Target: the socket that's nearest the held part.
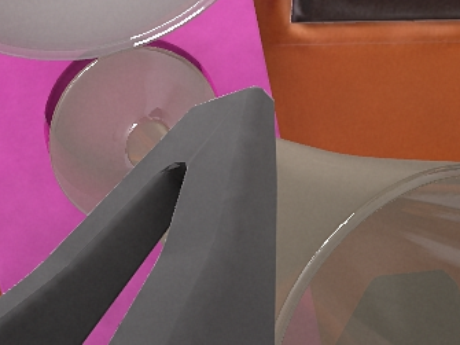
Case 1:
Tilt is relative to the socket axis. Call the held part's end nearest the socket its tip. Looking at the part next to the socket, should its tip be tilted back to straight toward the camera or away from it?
Its tip should be tilted back toward the camera.
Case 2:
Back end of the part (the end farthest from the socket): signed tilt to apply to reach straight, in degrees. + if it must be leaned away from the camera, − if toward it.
4°
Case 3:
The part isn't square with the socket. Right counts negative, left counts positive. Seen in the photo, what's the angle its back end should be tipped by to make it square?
15°
